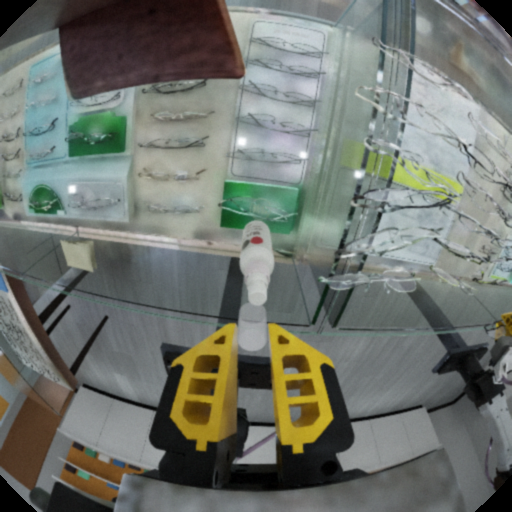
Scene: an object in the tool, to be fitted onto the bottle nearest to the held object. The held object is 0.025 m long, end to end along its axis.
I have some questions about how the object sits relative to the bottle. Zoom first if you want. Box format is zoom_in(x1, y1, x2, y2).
zoom_in(210, 260, 310, 360)
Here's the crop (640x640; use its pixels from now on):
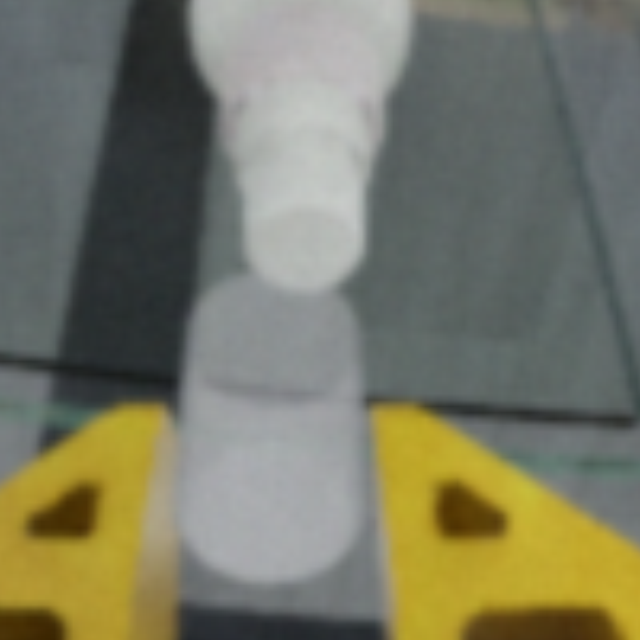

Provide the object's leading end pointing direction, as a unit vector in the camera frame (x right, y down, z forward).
[0.01, -0.38, 0.92]

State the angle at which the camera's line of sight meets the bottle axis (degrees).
39.0°

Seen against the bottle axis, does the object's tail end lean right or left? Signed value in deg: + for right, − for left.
0.2

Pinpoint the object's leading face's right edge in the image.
[360, 342]

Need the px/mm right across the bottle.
9.7

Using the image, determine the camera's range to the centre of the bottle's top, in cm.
15.4 cm

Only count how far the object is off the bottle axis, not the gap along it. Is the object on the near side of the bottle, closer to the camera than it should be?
Yes

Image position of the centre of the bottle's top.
[303, 250]

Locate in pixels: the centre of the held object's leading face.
[273, 341]

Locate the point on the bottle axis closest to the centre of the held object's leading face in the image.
[302, 354]

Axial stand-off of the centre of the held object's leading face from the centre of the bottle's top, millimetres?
16 mm

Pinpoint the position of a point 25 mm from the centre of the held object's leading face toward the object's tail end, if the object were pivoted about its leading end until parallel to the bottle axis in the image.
[266, 544]

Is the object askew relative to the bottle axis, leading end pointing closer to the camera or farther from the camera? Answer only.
farther

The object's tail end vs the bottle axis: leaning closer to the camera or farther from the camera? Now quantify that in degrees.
closer, 5.8°

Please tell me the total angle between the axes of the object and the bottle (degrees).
5.8°
